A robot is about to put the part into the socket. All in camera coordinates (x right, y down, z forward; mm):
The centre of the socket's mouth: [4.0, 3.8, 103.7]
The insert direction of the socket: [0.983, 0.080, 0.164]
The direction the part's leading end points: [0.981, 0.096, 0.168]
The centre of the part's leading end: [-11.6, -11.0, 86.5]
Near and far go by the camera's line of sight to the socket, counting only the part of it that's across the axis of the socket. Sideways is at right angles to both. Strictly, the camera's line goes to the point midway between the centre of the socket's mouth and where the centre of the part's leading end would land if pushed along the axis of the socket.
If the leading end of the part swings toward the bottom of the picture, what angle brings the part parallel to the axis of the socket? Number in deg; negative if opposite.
-1
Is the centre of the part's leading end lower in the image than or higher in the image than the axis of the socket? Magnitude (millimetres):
Higher, 13.9 mm
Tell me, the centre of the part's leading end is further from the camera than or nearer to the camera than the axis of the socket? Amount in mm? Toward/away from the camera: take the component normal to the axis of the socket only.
Nearer, 13.8 mm
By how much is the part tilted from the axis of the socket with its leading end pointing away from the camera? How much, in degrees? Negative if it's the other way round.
0
